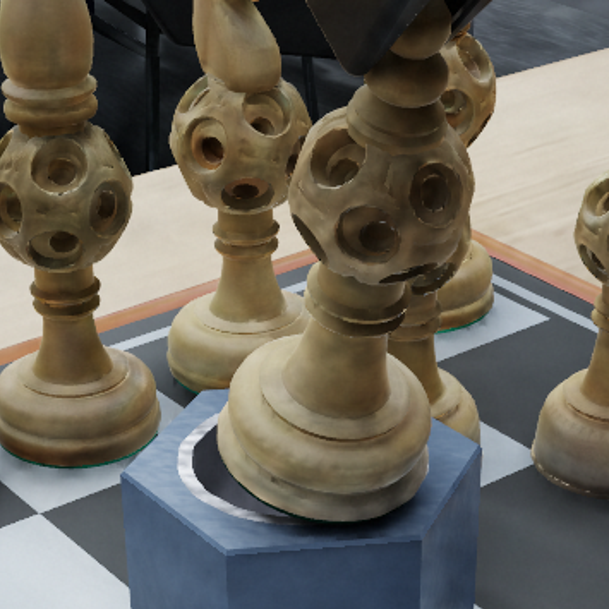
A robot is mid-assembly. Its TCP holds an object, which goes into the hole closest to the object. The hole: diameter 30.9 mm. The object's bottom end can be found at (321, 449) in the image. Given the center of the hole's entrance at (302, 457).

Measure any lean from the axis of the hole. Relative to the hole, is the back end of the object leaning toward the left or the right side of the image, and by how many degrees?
Toward the right side, 9 degrees

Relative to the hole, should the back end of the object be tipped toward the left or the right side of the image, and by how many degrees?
Toward the left side, 9 degrees

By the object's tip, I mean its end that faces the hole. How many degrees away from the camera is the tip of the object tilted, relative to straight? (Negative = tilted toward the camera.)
13°

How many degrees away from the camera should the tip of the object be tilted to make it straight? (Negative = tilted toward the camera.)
-13°

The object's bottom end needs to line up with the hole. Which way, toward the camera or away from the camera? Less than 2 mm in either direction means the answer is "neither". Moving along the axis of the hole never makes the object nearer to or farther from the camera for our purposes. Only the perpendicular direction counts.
away

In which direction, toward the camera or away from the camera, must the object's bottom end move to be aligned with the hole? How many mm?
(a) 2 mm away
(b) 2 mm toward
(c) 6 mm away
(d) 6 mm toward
c
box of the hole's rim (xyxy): [192, 402, 414, 517]
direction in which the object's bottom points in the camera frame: [-0.14, 0.70, 0.70]
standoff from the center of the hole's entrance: 5 mm
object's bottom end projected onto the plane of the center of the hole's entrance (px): (321, 481)
